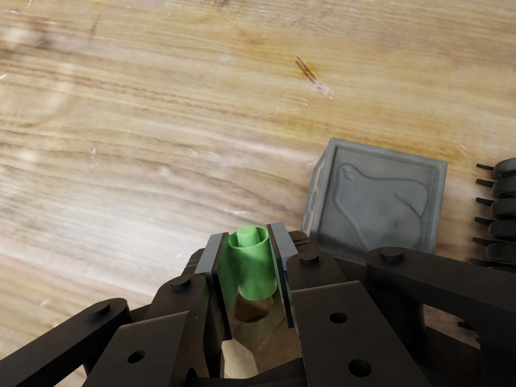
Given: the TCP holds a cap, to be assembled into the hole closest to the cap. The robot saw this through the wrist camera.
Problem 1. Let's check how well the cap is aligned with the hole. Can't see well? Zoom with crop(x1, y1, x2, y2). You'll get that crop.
crop(170, 200, 320, 350)
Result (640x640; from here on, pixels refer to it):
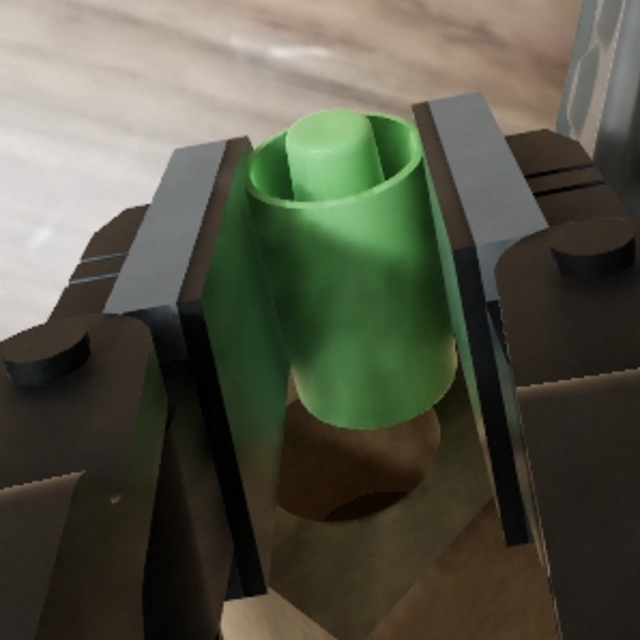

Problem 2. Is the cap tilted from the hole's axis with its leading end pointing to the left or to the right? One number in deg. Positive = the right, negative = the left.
-2

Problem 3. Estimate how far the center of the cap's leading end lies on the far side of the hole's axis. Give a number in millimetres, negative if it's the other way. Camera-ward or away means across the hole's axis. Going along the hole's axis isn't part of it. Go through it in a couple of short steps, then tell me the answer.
Leading end at (377, 372), hole at (348, 444)
Gap along the axis ≈ 3.8 mm
Pushed straight in, it lands at (384, 401)
Its miss has a component of 30.3 px further from the camera
Scale that way ≈ 7.7 px/mm
Offset = 30.3 / 7.7 = 3.9 mm
Answer: 3.9

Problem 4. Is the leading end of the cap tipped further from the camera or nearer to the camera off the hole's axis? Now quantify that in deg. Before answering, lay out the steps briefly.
If it were straight, the cap would be seen about 48° from end-on
It's seen about 52° from end-on
Its rear end leans 52 - 48 = 4° further from the camera, so its leading end points nearer to the camera
Answer: 4° nearer
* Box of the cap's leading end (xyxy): [297, 321, 457, 431]
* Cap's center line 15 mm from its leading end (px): (350, 241)
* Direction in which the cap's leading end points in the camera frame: [0.17, 0.92, 0.34]
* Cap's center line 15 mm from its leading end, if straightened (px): (346, 248)
